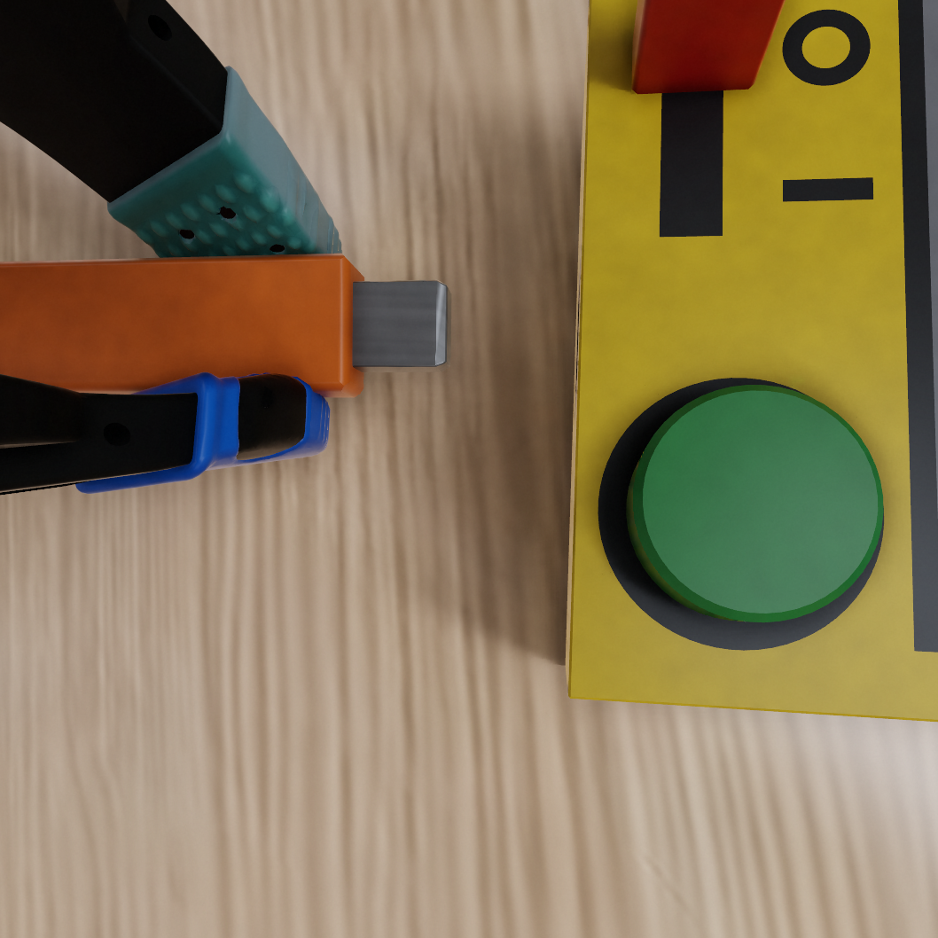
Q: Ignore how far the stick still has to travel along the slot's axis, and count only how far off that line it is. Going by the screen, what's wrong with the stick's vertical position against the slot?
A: It's high
